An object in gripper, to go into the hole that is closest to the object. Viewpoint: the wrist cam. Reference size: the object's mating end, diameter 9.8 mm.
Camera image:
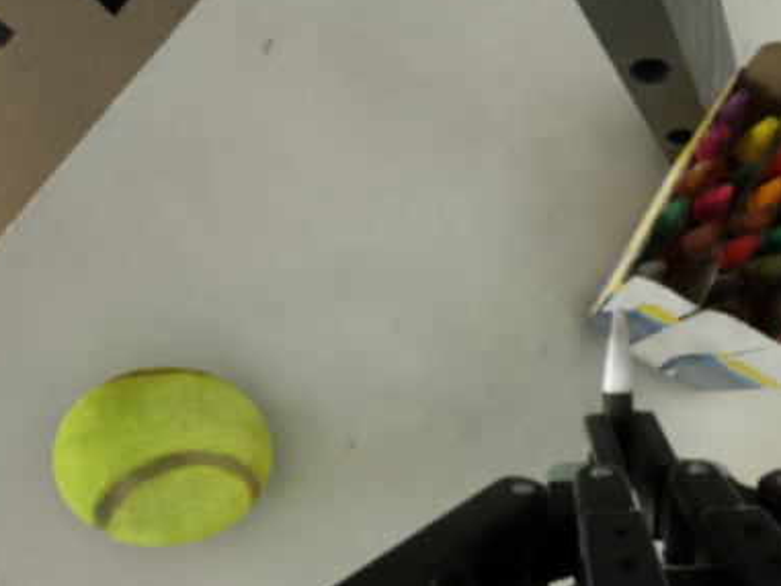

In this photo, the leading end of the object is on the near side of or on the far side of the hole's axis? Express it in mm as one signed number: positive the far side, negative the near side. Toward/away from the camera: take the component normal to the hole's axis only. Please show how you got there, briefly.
Leading end at (619, 307), hole at (650, 71)
Gap along the axis ≈ 72.5 mm
Pushed straight in, it lands at (651, 61)
Its miss has a component of 10.3 px to the near side
Scale that way ≈ 2.03 px/mm
Offset = 10.3 / 2.03 = 5.1 mm
Final answer: -5.1
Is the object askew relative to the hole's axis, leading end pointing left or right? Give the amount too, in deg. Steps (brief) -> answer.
Leading end at (619, 307)
30 mm back along its center line: (617, 408)
If it were straight, that would be at (606, 408)
The difference has a component of 11.7 px right
At about 3.38 px/mm, that's 11.7 / 3.38 = 3.5 mm
Its tail end leans asin(3.5 / 30) = 7° that way, so its leading end points left
Final answer: Left, 7 degrees
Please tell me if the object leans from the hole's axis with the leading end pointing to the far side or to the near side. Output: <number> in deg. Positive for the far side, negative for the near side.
-8
